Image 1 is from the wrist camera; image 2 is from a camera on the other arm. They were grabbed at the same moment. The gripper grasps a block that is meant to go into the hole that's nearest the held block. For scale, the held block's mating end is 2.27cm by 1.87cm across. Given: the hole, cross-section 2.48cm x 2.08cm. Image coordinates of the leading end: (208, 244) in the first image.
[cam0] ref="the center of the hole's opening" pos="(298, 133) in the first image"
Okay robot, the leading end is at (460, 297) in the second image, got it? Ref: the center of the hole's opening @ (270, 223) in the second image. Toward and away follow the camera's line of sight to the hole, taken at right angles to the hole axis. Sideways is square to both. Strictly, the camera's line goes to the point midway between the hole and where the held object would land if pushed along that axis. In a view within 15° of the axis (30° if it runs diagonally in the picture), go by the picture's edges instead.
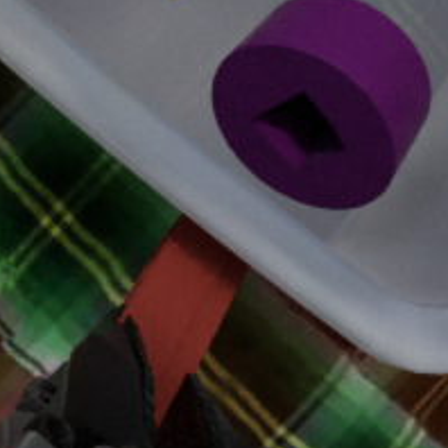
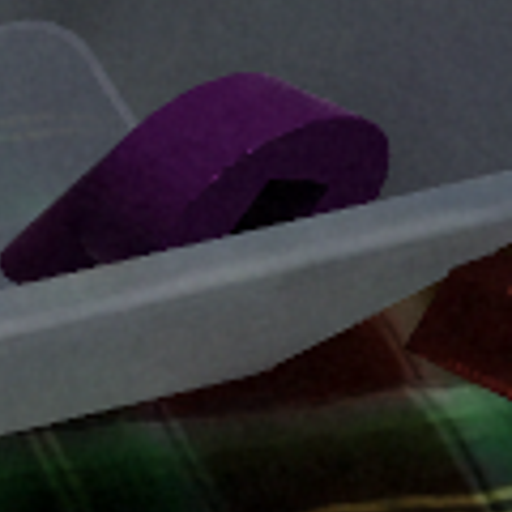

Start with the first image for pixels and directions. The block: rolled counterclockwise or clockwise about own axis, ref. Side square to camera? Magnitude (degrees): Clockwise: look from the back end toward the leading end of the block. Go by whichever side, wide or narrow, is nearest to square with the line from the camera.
clockwise, 7°

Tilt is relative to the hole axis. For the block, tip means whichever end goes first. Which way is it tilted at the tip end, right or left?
left

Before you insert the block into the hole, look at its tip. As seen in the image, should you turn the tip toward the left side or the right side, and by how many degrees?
The right side, 8 degrees

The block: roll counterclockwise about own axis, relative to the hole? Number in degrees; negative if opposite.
17

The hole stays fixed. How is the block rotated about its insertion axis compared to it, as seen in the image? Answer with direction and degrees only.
counterclockwise 17 degrees

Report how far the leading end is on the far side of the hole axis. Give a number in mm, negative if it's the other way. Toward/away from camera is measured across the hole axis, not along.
-7.8

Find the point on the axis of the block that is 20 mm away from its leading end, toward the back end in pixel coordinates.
(169, 312)

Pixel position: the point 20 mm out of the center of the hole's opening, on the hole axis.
(263, 177)

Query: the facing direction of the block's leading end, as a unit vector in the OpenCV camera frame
[0.40, -0.63, 0.66]

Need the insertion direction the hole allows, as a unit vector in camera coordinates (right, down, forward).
[0.52, -0.55, 0.65]

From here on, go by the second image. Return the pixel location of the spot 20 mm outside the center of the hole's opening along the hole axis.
(333, 259)

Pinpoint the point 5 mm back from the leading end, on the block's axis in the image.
(483, 307)

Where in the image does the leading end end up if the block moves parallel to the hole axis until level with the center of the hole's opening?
(279, 198)

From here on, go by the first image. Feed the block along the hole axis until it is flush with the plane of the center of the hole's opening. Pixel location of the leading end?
(308, 117)

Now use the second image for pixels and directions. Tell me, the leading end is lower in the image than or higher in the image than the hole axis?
higher

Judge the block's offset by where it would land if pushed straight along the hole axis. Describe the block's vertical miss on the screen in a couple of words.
Too far up

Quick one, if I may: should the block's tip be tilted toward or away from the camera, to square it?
Away

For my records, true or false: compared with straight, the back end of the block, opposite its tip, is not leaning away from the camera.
False
